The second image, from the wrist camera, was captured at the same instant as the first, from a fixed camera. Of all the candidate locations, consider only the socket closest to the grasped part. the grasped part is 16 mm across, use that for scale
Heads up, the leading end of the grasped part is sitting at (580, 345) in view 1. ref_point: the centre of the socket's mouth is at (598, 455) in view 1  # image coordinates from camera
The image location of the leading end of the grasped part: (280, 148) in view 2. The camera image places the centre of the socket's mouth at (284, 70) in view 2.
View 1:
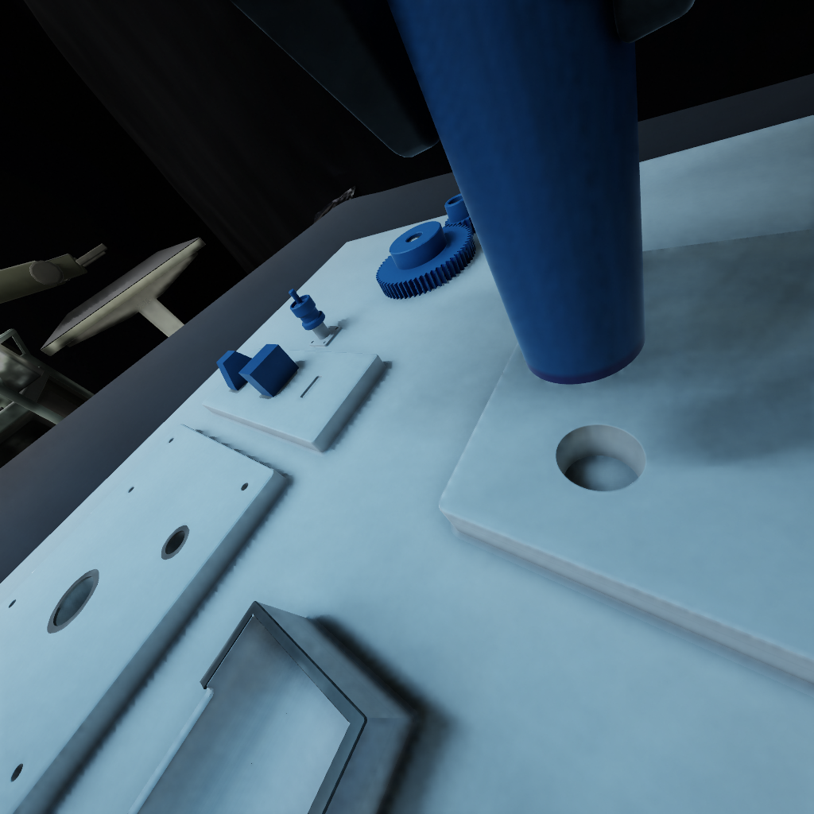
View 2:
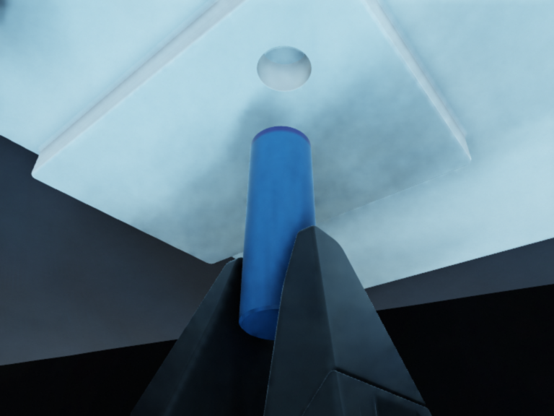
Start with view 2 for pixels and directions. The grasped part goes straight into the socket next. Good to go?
No. Tilt the grasped part's tail end 5° further from the camera, pivoting on its leading end. Move the grasped part 0.6 mm to the right and 2.0 mm further from the camera. Then guide it straight in.
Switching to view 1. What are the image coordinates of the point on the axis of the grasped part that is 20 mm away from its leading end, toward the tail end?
(552, 218)
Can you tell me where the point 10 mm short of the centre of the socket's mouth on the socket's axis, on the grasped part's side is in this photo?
(596, 428)
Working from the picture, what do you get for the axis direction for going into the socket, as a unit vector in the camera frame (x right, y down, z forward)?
[0.42, 0.63, 0.65]
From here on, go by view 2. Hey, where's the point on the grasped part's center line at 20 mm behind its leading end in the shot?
(280, 207)
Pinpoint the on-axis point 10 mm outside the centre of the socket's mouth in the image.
(283, 92)
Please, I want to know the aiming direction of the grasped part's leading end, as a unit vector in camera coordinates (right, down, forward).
[0.01, -0.78, 0.62]
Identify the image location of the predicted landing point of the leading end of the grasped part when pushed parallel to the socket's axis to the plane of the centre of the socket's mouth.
(282, 64)
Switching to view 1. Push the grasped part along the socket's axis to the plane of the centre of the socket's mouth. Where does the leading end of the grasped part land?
(591, 461)
